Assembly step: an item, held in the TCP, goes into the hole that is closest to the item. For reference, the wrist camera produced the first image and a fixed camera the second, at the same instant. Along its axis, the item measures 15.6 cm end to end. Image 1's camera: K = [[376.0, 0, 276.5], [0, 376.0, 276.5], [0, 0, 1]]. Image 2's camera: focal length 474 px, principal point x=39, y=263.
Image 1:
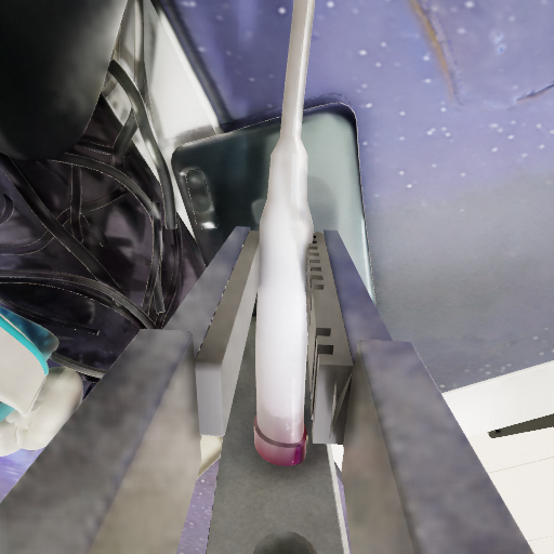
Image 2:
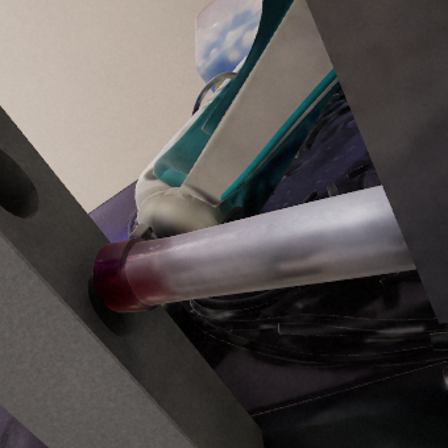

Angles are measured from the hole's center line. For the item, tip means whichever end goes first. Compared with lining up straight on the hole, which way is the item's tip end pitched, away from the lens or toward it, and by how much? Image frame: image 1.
Toward the lens, 4°

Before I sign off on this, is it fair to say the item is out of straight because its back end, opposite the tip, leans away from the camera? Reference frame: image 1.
Yes

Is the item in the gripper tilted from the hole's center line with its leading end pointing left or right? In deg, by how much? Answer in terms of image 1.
left, 16°

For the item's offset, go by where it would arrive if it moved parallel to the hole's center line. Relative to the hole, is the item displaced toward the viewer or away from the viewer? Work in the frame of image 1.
Toward the viewer
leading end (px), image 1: x=279, y=445
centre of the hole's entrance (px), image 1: x=282, y=440
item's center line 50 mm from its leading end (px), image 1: x=287, y=277
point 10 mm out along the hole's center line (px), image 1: x=275, y=416
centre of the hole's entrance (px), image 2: x=112, y=304
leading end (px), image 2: x=115, y=278
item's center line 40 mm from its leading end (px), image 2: x=345, y=239
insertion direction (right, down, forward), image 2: [-0.76, 0.42, 0.50]
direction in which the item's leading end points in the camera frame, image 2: [-0.76, 0.17, 0.63]
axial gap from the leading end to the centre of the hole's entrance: 4.3 mm
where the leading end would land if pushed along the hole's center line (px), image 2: x=98, y=287
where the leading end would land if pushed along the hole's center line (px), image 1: x=282, y=456
